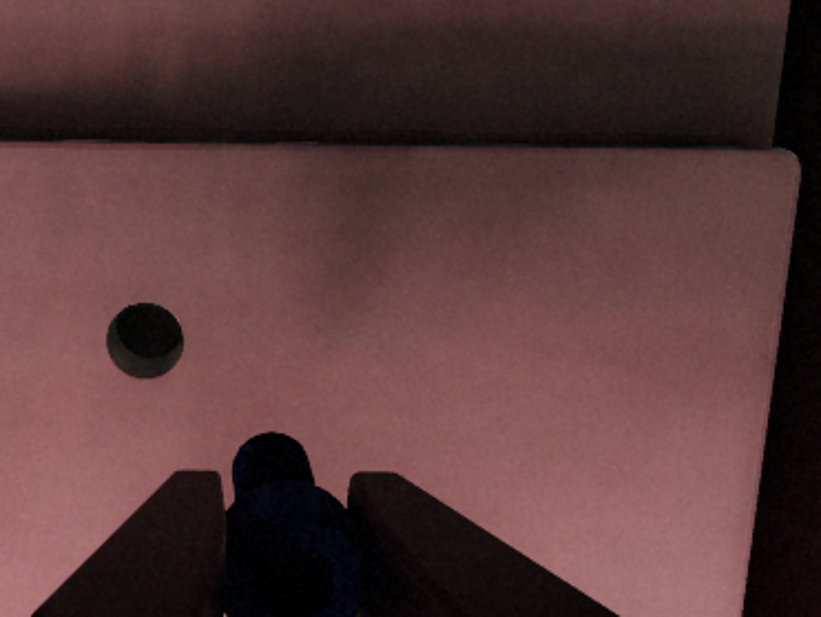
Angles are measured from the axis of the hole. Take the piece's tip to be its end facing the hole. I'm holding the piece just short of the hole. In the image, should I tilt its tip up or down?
Down
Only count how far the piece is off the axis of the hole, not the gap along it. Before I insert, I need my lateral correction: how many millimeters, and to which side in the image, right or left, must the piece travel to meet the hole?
14 mm, left
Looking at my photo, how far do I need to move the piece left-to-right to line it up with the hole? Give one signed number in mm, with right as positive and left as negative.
-14 mm
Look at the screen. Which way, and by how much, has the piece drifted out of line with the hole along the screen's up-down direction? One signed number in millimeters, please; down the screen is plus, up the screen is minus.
+10 mm
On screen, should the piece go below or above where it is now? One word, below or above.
above
